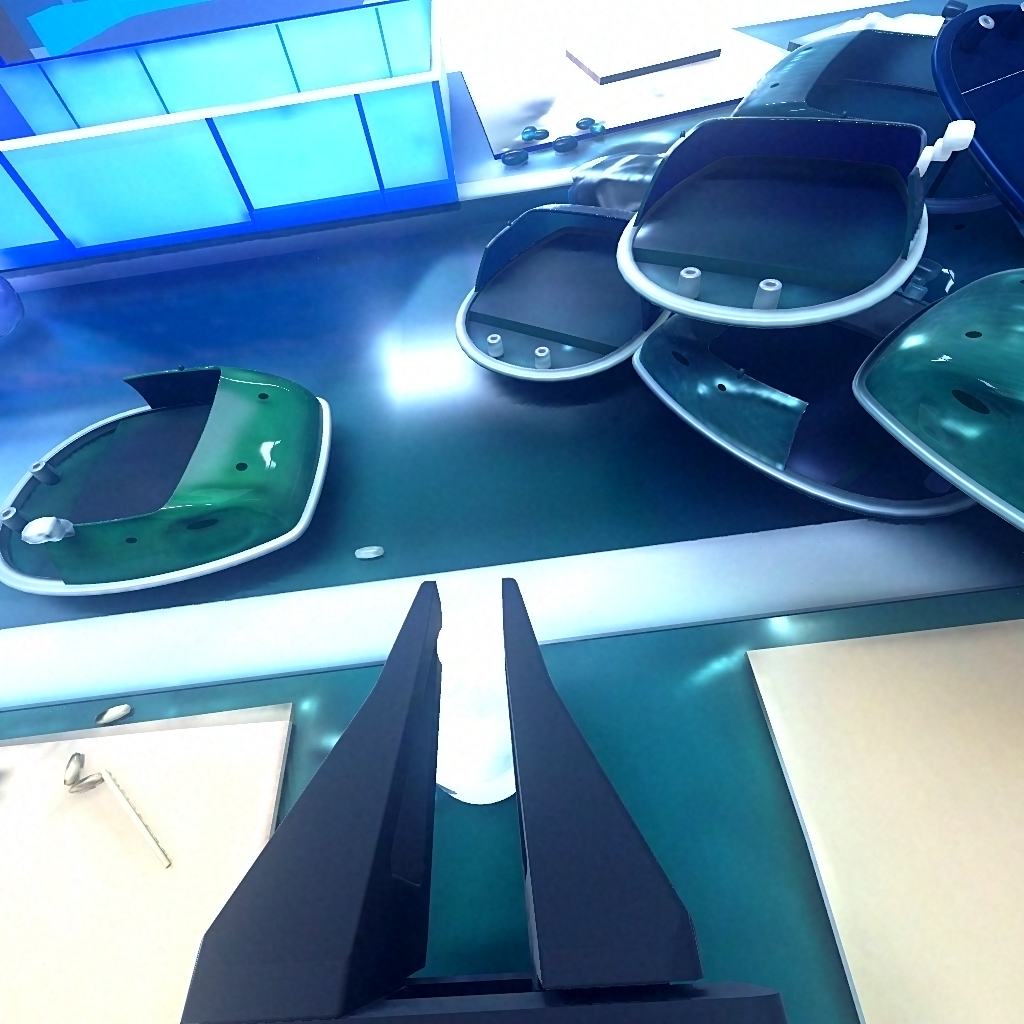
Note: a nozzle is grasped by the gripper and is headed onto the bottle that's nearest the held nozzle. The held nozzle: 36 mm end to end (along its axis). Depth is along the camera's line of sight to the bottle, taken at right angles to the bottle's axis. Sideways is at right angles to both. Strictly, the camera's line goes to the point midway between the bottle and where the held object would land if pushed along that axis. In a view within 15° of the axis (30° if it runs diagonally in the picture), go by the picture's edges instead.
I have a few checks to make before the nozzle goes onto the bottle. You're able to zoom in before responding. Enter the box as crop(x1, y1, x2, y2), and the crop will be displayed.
crop(400, 510, 620, 730)
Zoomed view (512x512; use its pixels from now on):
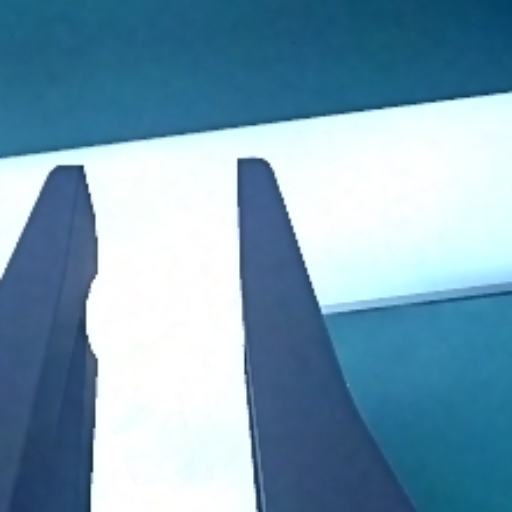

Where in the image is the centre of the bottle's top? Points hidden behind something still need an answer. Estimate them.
(123, 393)

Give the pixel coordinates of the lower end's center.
(174, 330)

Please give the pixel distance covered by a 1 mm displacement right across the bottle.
8.5

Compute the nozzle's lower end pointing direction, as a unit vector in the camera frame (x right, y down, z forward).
[0.01, 0.37, 0.93]

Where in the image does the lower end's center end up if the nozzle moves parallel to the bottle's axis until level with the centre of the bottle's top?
(189, 368)

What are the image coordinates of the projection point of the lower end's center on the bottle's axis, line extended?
(103, 357)

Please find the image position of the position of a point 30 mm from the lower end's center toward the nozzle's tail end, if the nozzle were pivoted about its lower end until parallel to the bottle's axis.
(125, 209)

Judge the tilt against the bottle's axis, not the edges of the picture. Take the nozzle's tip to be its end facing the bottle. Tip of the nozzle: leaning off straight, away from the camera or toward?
Away
